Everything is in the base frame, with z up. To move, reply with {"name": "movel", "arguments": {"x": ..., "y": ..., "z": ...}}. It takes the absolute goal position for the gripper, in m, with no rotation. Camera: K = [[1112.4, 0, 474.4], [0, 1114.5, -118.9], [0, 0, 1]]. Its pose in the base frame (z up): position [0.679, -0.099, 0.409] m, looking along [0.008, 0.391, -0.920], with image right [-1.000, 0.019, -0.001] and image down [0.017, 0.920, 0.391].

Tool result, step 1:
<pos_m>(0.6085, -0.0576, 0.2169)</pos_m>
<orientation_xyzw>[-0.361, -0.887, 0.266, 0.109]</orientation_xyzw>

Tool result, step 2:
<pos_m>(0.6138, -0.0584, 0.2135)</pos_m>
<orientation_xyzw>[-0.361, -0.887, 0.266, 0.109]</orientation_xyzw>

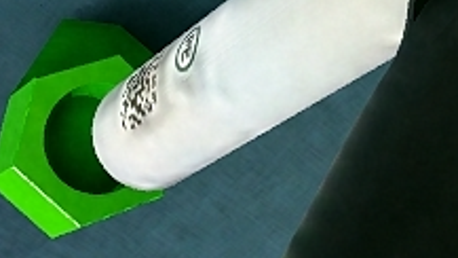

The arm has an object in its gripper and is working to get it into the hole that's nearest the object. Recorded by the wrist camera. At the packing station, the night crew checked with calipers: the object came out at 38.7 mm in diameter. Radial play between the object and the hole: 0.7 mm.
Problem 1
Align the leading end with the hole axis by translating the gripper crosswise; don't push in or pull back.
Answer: {"name": "movel", "arguments": {"x": 0.6182, "y": -0.0636, "z": 0.2125}}
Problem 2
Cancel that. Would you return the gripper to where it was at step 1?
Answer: {"name": "movel", "arguments": {"x": 0.6085, "y": -0.0576, "z": 0.2169}}
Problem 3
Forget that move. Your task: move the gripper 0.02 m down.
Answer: {"name": "movel", "arguments": {"x": 0.6138, "y": -0.0584, "z": 0.1935}}
